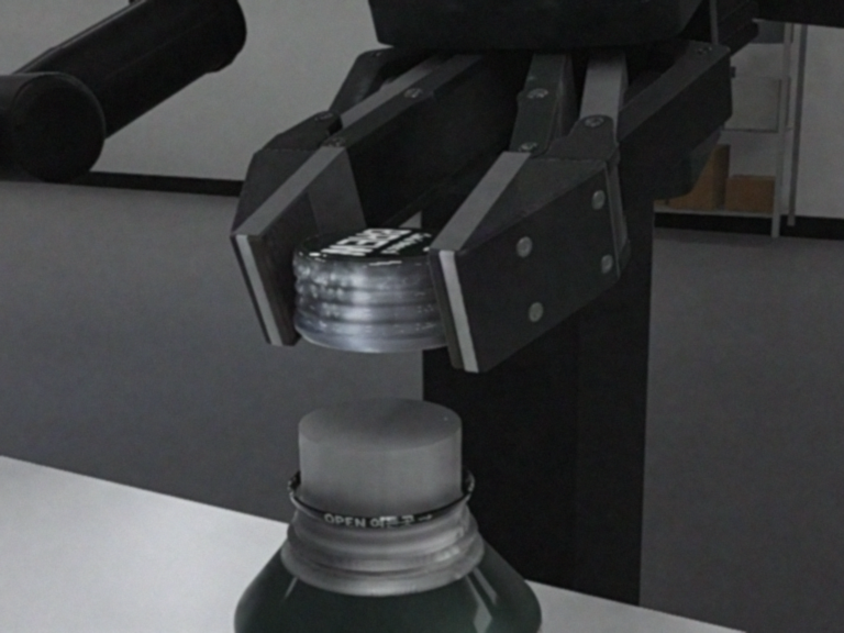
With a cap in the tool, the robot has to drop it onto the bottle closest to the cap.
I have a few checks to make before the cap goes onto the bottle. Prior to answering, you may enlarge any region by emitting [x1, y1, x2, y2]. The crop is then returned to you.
[250, 140, 630, 520]
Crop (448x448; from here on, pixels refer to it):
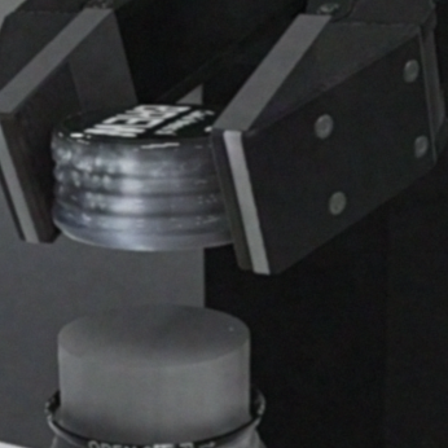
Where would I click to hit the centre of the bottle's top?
(153, 333)
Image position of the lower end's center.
(164, 222)
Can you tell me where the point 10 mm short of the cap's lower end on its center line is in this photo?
(163, 165)
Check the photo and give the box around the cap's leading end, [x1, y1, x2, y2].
[54, 196, 274, 253]
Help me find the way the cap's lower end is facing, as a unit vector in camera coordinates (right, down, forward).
[0.02, 0.97, 0.25]
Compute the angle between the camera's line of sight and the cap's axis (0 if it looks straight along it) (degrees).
75
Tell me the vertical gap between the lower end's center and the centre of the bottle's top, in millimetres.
20.0
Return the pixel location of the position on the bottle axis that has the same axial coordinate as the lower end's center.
(151, 223)
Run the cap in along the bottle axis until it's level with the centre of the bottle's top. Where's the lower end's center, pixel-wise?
(166, 332)
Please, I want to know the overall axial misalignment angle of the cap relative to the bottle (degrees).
1
